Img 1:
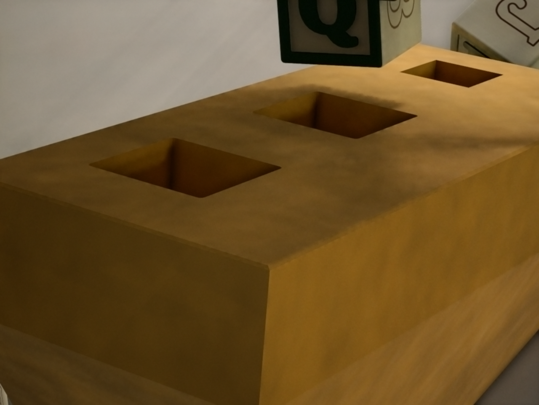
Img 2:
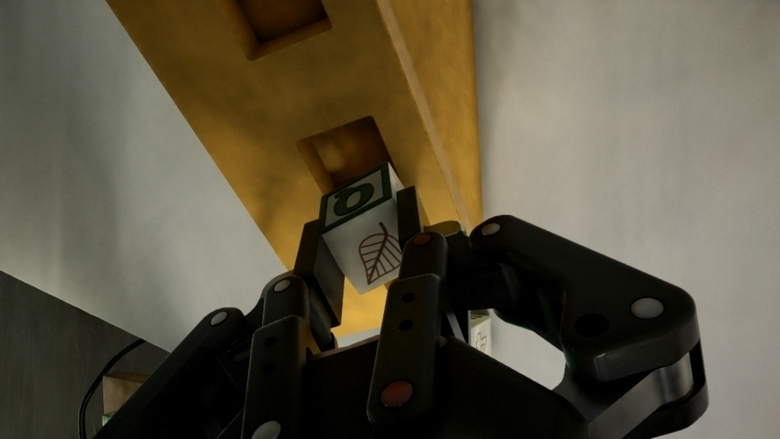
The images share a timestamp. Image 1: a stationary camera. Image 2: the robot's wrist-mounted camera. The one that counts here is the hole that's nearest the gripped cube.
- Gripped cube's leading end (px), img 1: x=352, y=52
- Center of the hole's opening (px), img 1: x=335, y=113
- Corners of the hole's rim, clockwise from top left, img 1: x=250, y=112, x=316, y=90, x=419, y=115, x=356, y=139
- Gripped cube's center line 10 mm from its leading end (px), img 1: x=350, y=17
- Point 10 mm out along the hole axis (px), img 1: x=338, y=78
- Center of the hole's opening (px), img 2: x=349, y=163
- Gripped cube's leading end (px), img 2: x=373, y=207
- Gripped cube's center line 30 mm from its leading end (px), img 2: x=375, y=249
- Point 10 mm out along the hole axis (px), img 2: x=347, y=176
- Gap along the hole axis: 14 mm
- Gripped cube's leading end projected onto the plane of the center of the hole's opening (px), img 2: x=374, y=188
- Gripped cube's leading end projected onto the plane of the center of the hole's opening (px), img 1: x=348, y=100
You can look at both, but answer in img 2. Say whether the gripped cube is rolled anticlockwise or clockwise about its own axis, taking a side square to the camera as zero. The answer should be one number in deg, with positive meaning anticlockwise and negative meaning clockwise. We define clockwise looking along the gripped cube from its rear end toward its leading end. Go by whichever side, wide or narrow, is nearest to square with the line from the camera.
28
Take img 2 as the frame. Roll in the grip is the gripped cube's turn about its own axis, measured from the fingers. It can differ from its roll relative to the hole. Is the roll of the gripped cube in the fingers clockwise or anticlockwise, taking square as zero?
Anticlockwise
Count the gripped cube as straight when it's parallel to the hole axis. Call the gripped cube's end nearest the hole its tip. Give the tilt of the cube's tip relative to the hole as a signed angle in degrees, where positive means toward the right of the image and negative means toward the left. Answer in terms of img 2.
-4°
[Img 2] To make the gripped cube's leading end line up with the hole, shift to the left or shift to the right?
Left
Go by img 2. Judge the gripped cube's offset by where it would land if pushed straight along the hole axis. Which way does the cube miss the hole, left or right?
right
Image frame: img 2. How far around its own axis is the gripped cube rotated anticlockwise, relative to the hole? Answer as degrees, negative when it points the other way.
8
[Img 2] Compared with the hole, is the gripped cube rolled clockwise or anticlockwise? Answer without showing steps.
Anticlockwise
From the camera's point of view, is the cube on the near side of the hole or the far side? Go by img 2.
The far side.
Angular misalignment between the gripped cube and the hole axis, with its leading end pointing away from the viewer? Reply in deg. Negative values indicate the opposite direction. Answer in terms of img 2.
7
